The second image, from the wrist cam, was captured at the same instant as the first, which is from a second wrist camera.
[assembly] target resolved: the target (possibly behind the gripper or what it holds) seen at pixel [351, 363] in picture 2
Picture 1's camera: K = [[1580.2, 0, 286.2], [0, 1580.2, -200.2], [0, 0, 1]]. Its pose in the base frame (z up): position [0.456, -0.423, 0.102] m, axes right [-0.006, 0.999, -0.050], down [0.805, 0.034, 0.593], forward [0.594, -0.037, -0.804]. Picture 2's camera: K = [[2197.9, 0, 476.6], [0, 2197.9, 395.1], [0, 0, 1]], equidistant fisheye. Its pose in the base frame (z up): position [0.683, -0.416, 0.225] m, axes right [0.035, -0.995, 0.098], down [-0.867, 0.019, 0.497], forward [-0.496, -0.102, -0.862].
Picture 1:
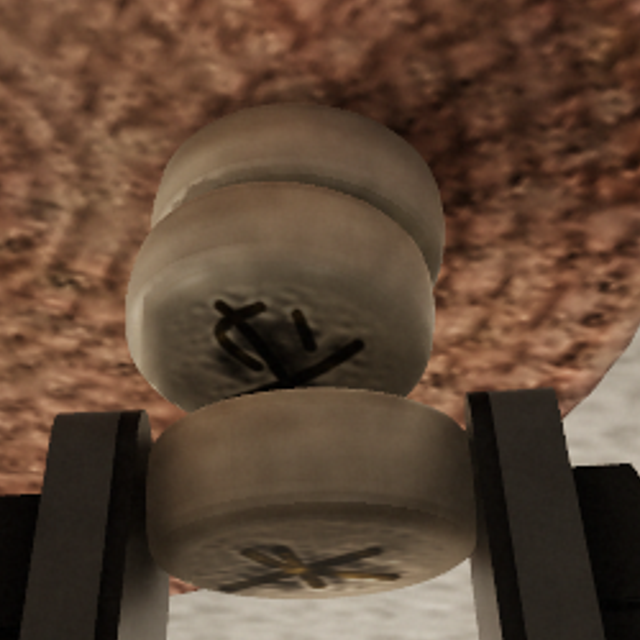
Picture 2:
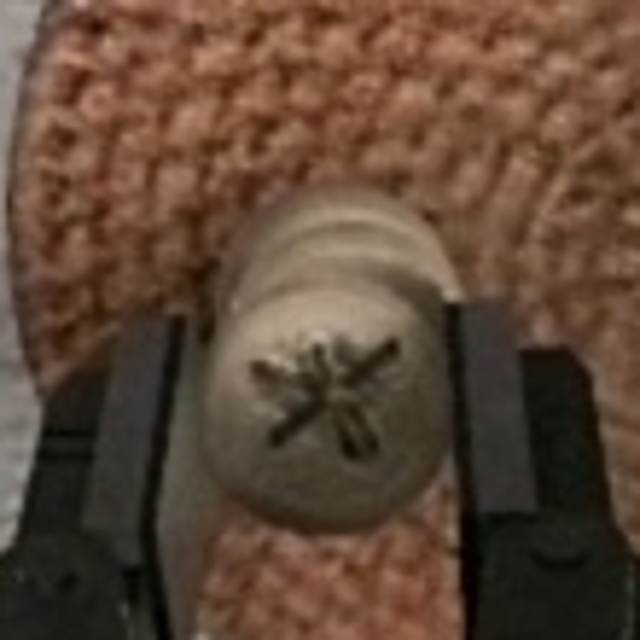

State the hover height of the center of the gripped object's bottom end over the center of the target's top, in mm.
7.1

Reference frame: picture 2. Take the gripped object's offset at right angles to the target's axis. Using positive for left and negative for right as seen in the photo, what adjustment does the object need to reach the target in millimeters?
-3.0 mm

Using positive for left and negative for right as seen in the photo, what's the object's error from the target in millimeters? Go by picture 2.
+3.0 mm

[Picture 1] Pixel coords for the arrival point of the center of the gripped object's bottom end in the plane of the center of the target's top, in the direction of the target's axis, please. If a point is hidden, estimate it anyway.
(313, 362)

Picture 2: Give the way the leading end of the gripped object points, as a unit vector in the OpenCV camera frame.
[-0.03, -0.29, 0.96]

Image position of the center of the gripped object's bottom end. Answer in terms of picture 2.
(325, 394)

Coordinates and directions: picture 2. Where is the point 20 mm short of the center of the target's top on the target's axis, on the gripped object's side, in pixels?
(361, 463)

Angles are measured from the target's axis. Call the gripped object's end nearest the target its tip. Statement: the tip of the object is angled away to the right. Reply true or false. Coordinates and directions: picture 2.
true

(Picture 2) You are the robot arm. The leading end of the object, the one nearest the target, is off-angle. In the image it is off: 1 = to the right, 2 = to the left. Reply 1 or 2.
1

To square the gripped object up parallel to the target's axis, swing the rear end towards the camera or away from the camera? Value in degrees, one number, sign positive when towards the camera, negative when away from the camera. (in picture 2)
-13

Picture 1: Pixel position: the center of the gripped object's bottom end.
(309, 440)

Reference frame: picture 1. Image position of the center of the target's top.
(277, 358)

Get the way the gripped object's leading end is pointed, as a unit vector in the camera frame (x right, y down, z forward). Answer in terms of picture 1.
[-0.02, -0.76, 0.65]

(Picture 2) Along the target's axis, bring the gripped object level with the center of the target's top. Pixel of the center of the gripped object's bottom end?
(323, 360)

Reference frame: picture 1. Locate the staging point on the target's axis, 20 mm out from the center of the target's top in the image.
(262, 597)
